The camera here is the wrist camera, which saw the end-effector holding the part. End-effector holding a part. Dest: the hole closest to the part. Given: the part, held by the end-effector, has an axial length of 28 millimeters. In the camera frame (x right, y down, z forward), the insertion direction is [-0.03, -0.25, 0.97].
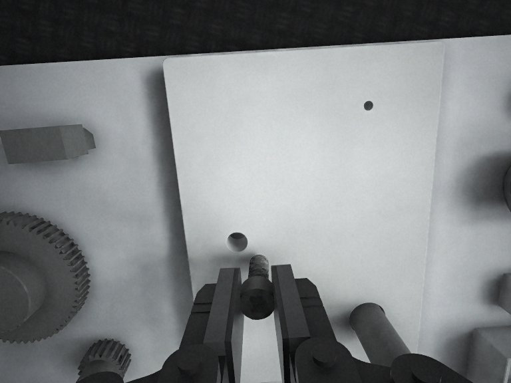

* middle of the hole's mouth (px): [236, 242]
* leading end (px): [259, 262]
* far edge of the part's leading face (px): [259, 271]
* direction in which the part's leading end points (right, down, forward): [0.04, -0.27, 0.96]
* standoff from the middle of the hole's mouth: 4.1 mm
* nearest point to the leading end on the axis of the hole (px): [236, 246]
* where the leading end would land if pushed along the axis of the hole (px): [258, 258]
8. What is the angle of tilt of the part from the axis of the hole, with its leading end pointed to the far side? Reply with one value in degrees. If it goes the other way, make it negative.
-1
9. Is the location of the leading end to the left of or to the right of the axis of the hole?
right
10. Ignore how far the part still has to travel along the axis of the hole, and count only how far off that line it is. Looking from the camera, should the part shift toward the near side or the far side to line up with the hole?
Near side
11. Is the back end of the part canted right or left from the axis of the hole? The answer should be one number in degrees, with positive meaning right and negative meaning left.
-4
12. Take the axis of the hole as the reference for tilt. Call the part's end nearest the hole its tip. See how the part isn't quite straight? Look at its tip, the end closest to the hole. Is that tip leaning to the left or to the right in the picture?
Right
